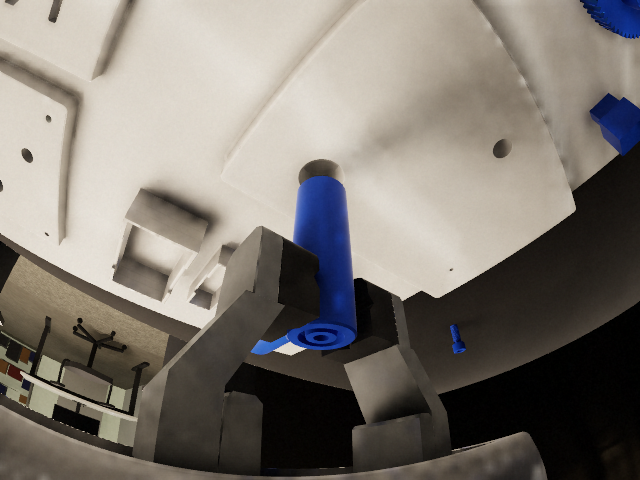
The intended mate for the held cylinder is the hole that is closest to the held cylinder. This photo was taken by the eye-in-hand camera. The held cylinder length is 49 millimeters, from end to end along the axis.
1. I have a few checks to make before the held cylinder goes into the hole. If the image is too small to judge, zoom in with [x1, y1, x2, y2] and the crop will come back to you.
[220, 60, 490, 330]
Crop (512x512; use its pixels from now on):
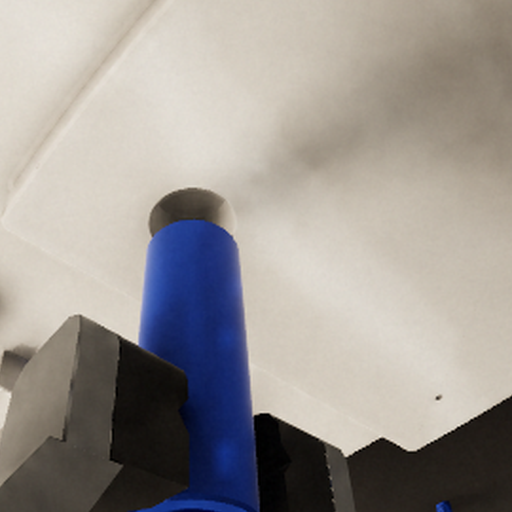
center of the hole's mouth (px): (192, 224)
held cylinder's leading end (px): (192, 255)
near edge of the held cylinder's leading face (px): (190, 217)
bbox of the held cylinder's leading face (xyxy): [146, 218, 239, 289]
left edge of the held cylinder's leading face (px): (146, 257)
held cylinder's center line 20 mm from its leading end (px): (192, 341)
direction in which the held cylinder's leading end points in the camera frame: [0.01, -0.74, 0.67]
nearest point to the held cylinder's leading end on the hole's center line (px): (194, 271)
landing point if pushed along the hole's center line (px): (190, 209)
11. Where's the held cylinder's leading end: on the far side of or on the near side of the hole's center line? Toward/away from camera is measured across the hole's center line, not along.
near side
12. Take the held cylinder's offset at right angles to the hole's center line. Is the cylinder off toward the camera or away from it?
toward
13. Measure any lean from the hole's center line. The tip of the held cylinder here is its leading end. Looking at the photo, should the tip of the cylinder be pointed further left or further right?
It should be pointed further left.
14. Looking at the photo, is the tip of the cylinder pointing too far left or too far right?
It's pointing too far right.
